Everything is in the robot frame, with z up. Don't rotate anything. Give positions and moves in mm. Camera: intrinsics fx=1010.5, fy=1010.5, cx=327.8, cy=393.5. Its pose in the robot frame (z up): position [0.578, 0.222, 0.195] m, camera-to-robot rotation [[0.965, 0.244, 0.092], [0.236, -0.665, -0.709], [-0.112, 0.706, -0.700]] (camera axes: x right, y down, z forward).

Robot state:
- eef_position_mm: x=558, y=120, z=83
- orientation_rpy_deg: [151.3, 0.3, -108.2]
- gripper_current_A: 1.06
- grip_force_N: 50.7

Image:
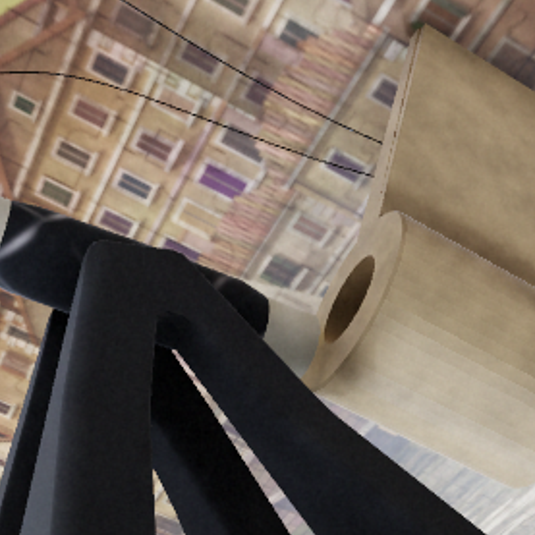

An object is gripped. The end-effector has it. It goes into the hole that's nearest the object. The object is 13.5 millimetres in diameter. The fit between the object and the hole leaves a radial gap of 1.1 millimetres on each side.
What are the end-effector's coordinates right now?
x=558, y=120, z=83

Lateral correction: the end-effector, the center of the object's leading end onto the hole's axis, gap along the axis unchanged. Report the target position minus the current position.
x=3, y=9, z=-5

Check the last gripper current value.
1.06 A

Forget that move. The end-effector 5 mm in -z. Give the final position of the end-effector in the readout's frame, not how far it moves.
x=558, y=120, z=78
